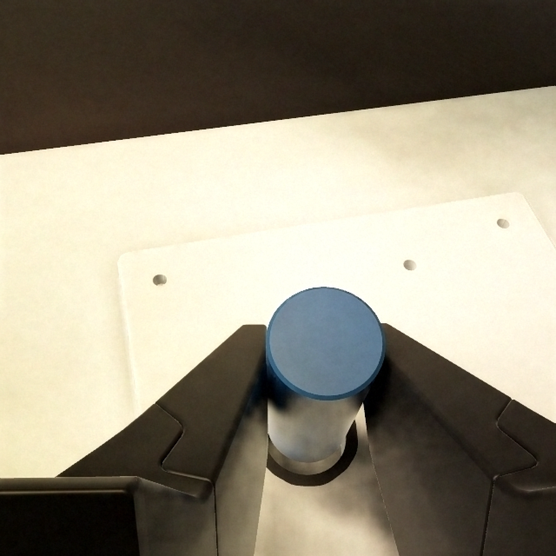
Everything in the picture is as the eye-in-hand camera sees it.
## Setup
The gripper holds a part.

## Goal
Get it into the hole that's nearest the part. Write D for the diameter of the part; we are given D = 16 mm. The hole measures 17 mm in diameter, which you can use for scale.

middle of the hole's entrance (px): (305, 434)
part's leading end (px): (306, 422)
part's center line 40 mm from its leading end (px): (321, 361)
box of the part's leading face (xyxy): [266, 383, 347, 463]
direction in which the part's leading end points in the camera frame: [-0.01, 0.42, 0.91]
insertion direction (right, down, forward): [-0.06, 0.57, 0.82]
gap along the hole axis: 7 mm
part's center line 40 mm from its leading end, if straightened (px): (331, 316)
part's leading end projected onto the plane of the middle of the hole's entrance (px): (304, 434)
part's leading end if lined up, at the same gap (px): (308, 421)
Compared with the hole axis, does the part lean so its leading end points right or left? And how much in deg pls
left, 0.1 degrees
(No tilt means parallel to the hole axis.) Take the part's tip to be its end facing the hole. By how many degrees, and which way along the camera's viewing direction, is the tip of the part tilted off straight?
10.7° away from the camera
